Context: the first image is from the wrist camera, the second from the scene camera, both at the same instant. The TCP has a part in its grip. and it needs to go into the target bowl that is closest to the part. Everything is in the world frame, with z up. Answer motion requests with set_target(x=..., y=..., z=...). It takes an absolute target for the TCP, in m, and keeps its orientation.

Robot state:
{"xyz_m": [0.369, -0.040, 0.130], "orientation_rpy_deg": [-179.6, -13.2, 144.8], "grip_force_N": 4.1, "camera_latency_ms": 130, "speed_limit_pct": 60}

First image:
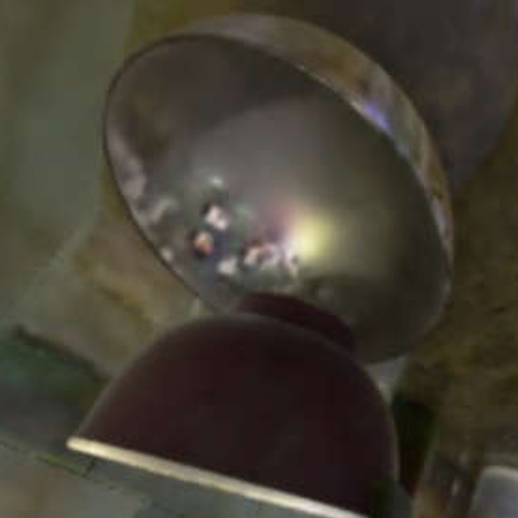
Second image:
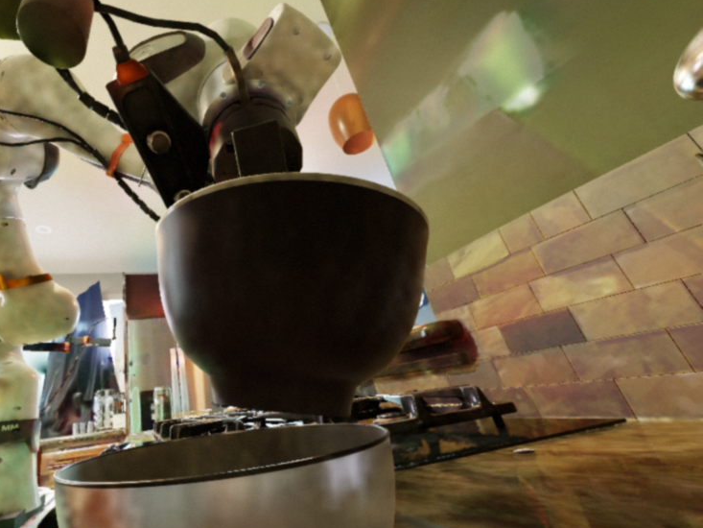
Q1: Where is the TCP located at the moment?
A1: [0.369, -0.040, 0.130]
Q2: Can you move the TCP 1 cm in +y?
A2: set_target(x=0.369, y=-0.030, z=0.130)
